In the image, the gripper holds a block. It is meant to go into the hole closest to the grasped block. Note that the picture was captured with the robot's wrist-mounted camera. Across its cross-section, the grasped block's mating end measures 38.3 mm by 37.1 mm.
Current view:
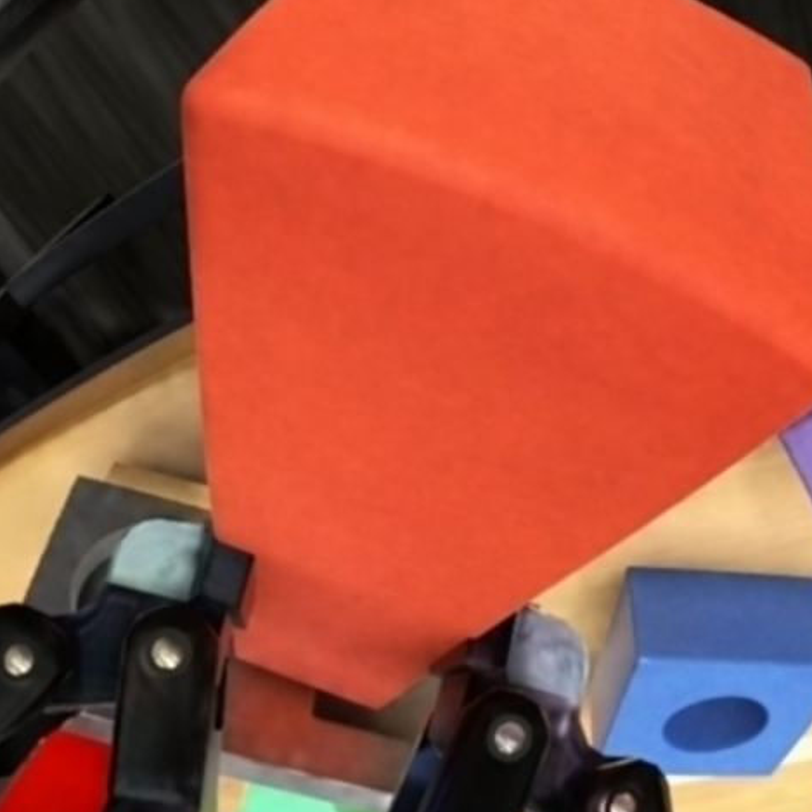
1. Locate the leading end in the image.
(333, 612)
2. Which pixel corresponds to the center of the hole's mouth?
(400, 661)
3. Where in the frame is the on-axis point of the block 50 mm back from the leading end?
(364, 546)
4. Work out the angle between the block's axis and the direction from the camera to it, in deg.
15°
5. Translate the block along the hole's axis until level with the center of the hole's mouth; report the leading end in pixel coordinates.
(328, 620)
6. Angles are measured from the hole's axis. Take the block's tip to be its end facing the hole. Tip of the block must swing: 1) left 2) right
1
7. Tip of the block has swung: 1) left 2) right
2
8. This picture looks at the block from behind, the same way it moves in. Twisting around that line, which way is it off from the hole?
Clockwise.
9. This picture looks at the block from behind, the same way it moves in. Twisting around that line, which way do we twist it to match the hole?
Counterclockwise.
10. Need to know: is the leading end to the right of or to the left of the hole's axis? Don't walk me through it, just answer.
Left
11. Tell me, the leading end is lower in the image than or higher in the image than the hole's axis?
Higher
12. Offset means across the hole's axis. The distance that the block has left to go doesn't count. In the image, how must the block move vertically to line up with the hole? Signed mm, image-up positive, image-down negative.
-9.8 mm
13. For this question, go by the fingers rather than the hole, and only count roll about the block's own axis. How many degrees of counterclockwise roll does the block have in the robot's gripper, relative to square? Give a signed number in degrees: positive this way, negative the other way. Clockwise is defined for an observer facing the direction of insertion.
-6
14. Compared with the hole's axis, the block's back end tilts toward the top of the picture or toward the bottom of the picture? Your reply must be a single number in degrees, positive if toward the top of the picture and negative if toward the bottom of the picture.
-10
